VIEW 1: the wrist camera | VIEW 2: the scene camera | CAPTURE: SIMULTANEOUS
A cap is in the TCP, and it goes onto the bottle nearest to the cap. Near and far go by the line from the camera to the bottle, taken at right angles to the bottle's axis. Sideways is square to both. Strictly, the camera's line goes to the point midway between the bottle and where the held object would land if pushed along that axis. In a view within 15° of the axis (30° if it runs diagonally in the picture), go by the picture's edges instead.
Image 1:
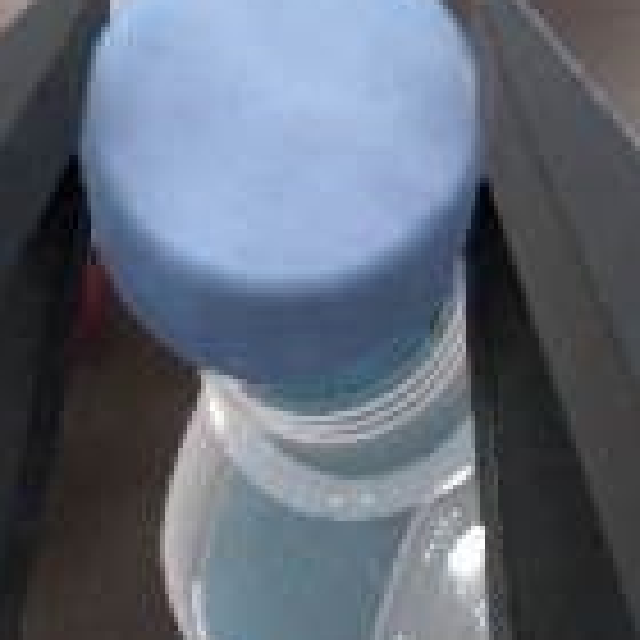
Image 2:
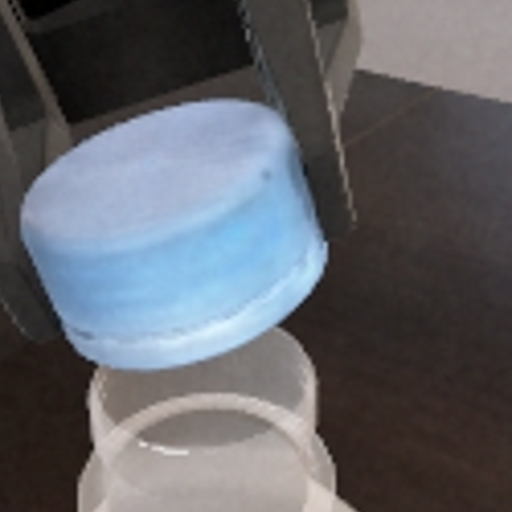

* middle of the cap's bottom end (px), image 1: (281, 188)
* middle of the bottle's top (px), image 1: (318, 254)
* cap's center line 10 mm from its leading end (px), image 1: (282, 130)
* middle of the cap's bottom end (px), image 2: (197, 279)
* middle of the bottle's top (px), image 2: (203, 376)
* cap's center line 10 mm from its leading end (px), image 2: (169, 205)
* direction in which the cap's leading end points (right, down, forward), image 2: [0.26, 0.86, 0.43]
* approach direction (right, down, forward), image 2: [-0.01, 0.90, 0.43]
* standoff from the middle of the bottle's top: 13 mm
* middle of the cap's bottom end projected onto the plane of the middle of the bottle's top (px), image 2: (202, 373)
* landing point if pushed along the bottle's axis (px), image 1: (319, 261)
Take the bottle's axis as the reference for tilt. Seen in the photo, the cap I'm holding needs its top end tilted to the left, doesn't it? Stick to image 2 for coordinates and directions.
No
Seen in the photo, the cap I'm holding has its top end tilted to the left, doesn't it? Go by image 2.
Yes
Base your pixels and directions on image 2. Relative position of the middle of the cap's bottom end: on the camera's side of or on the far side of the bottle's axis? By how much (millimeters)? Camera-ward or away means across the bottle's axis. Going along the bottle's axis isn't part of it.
1 mm to the far side
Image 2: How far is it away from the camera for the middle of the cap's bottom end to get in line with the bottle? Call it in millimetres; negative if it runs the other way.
-1
